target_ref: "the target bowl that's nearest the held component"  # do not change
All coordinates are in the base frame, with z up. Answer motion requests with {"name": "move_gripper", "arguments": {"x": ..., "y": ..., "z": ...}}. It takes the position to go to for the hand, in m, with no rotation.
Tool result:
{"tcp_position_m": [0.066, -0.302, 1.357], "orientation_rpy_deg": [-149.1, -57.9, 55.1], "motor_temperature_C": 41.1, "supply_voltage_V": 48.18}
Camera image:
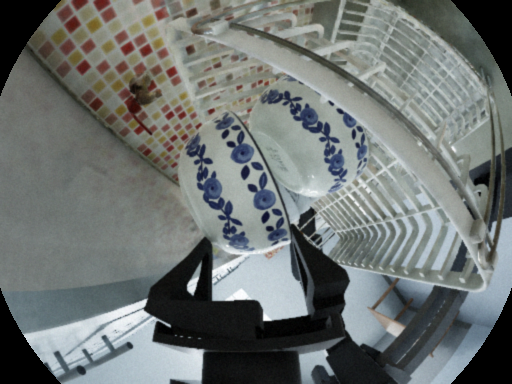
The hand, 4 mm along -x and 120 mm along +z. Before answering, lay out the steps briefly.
Now at [0.066, -0.302, 1.357]
Move by [-0.004, 0.000, 0.120]
x: 0.066 - 0.004 = 0.062
y: -0.302 + 0.000 = -0.302
z: 1.357 + 0.120 = 1.477
Answer: {"name": "move_gripper", "arguments": {"x": 0.062, "y": -0.302, "z": 1.477}}
